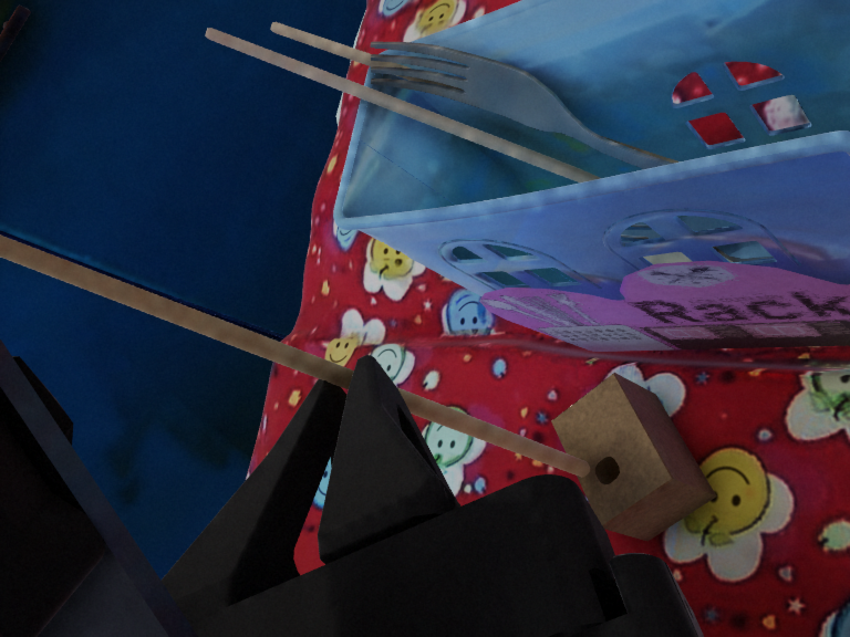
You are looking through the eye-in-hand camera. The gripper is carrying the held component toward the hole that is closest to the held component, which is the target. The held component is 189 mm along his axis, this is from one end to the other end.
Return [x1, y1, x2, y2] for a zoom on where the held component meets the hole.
[500, 370, 640, 510]
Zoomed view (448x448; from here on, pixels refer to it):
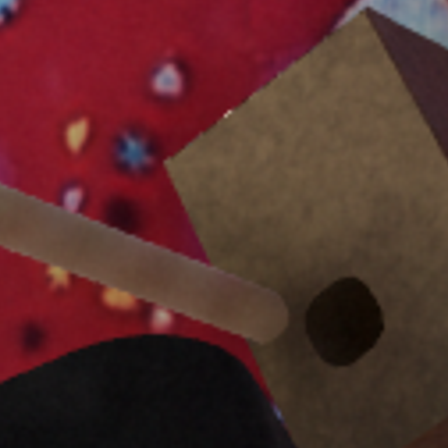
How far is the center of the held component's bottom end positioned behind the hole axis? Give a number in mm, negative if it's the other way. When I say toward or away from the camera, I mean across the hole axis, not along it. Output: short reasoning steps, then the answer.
Leading end at (270, 318), hole at (343, 321)
Gap along the axis ≈ 2.1 mm
Pushed straight in, it lands at (282, 322)
Its miss has a component of 58.2 px away from the viewer
Scale that way ≈ 8.68 px/mm
Offset = 58.2 / 8.68 = 6.7 mm
=> 6.7
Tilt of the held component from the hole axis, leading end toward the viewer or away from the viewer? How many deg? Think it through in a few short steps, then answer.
Leading end at (270, 318)
30 mm back along its center line: (87, 248)
If it were straight, that would be at (85, 250)
The difference has a component of 1.9 px toward the viewer
At about 8.59 px/mm, that's 1.9 / 8.59 = 0.2 mm
Its back end leans asin(0.2 / 30) = 0° that way
=> 0°
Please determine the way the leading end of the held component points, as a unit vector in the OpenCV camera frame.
[0.68, 0.34, 0.65]
